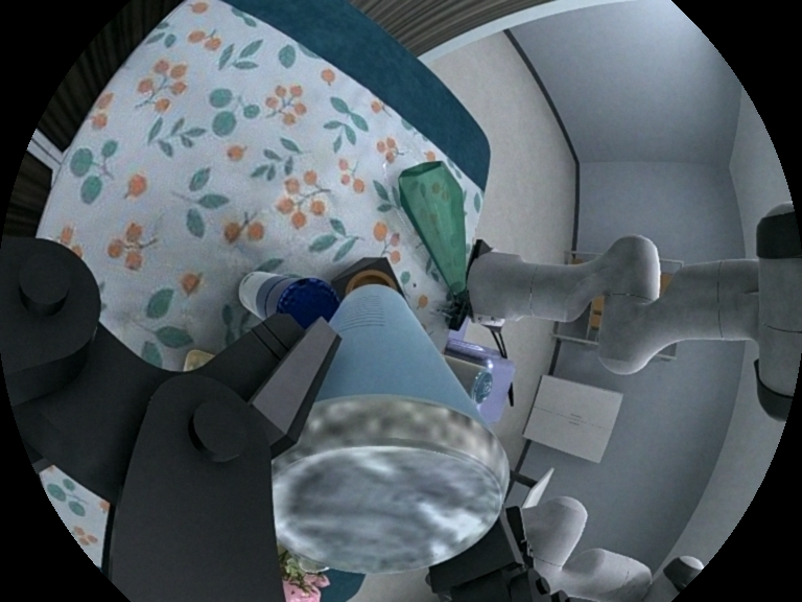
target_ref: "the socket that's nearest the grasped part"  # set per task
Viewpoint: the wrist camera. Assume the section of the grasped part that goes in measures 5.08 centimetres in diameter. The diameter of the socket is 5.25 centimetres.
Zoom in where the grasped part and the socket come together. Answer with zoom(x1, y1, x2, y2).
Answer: zoom(120, 172, 550, 602)
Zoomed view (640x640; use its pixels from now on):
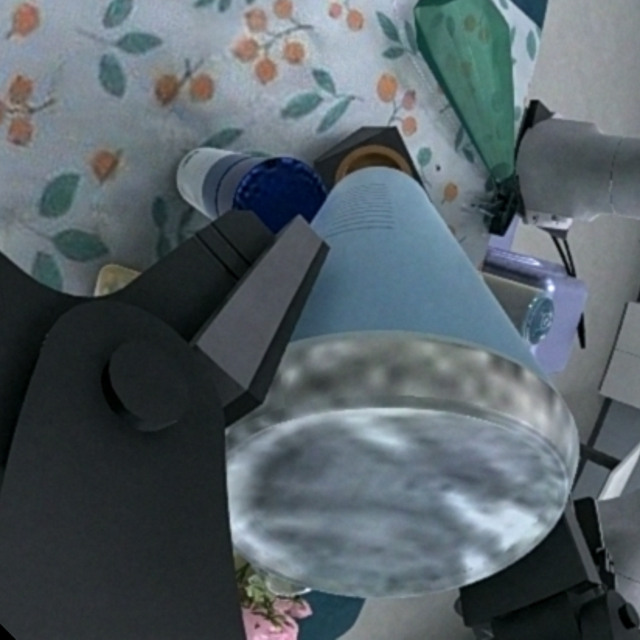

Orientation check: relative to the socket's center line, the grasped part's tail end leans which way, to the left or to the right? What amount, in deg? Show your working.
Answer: Leading end at (377, 222)
50 mm back along its center line: (378, 261)
If it were straight, that would be at (380, 251)
The difference has a component of 2.7 px to the left
At about 2.97 px/mm, that's 2.7 / 2.97 = 0.9 mm
Its tail end leans asin(0.9 / 50) = 1° that way, so its leading end points to the right
Answer: left, 1°

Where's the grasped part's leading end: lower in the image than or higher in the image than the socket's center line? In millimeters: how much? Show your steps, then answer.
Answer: Leading end at (377, 222), socket at (374, 184)
Gap along the axis ≈ 151.3 mm
Pushed straight in, it lands at (374, 185)
Its miss has a component of 0.8 px toward the bottom of the picture
Scale that way ≈ 1.22 px/mm
Offset = 0.8 / 1.22 = 0.7 mm
Answer: lower, 0.7 mm

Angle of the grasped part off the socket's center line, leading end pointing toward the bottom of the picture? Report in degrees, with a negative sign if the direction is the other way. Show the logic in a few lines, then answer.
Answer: Leading end at (377, 222)
50 mm back along its center line: (378, 261)
If it were straight, that would be at (380, 251)
The difference has a component of 9.9 px toward the bottom of the picture
At about 2.86 px/mm, that's 9.9 / 2.86 = 3.5 mm
Its tail end leans asin(3.5 / 50) = 4° that way, so its leading end points toward the top of the picture
Answer: -4
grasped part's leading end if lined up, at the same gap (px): (377, 221)
